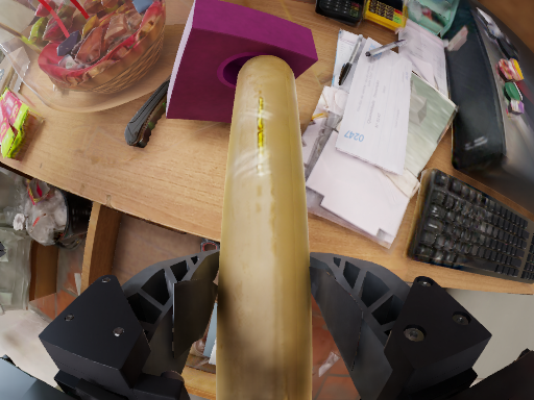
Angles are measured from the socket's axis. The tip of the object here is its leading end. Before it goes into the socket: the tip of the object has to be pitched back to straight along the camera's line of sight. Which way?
Toward the lens

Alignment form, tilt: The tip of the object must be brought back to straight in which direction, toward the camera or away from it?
The tip must be brought back 19.2° toward the camera.

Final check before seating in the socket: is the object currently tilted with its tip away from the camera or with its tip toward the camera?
It is tilted with its tip 19.2° away from the camera.

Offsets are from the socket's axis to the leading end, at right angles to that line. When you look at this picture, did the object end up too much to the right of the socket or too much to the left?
right

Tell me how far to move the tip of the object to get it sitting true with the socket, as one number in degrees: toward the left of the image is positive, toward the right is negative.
4.4°

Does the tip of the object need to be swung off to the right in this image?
No.

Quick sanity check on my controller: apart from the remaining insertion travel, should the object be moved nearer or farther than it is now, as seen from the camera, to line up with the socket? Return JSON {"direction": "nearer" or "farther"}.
{"direction": "farther"}
